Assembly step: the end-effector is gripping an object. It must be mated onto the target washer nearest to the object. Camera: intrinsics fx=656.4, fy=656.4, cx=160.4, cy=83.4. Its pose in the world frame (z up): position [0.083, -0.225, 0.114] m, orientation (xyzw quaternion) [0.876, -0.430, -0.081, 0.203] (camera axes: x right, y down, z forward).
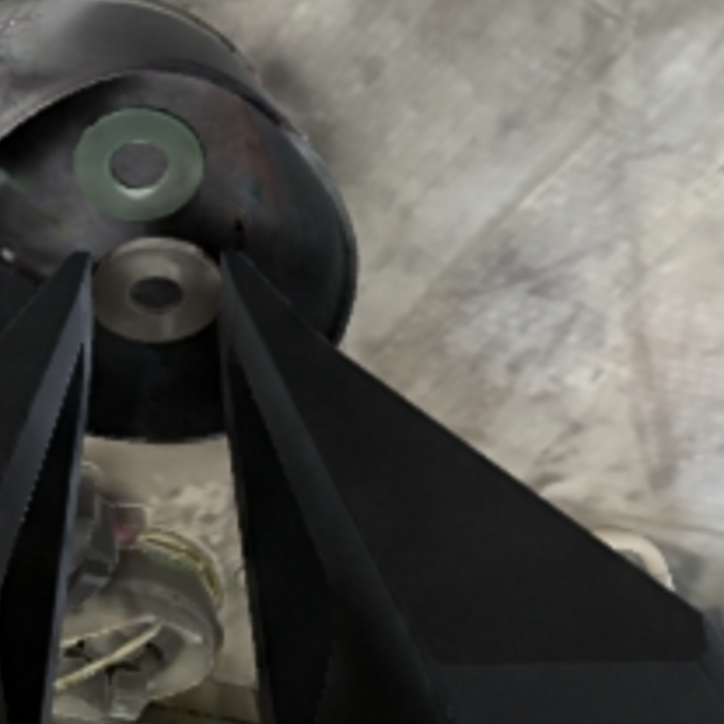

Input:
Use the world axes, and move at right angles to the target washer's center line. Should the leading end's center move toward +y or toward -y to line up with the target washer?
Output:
+y

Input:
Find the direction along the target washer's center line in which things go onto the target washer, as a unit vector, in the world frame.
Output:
[0.00, 0.00, -1.00]

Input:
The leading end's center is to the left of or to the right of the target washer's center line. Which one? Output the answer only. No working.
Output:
right

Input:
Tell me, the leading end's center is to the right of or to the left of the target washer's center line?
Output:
right

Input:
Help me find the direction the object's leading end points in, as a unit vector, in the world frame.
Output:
[0.08, 0.04, -1.00]

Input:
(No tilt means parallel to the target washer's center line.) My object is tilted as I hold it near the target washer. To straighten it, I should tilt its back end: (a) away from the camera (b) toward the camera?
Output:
b

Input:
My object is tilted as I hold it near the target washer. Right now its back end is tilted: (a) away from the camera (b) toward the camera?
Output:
a

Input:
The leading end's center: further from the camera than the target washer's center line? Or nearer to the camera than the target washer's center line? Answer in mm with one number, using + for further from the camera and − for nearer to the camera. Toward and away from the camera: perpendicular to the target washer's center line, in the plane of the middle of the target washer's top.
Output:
10
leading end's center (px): (155, 287)
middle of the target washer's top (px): (140, 167)
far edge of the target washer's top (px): (141, 221)
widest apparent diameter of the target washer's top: 133 px
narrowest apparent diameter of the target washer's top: 113 px
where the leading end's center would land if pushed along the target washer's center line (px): (152, 206)
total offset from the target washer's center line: 10 mm
